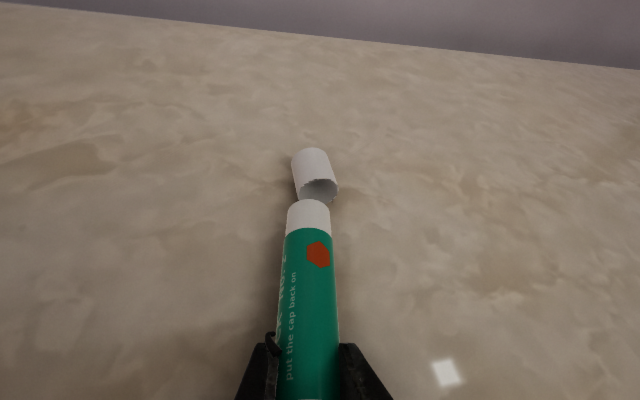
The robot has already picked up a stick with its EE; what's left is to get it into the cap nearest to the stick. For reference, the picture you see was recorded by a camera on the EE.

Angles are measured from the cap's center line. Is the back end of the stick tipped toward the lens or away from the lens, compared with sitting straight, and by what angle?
Toward the lens, 8°

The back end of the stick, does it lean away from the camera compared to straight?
No

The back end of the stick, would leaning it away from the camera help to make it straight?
Yes

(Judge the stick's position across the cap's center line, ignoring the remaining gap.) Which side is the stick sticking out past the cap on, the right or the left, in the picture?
left

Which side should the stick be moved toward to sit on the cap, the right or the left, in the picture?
right

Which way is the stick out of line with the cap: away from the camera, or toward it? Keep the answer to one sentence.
It is out of line toward the camera.

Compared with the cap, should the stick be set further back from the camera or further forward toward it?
Further back

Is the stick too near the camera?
Yes

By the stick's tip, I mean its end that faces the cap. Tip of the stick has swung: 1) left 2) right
2

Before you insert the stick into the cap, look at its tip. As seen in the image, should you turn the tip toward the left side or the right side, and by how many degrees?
The left side, 10 degrees
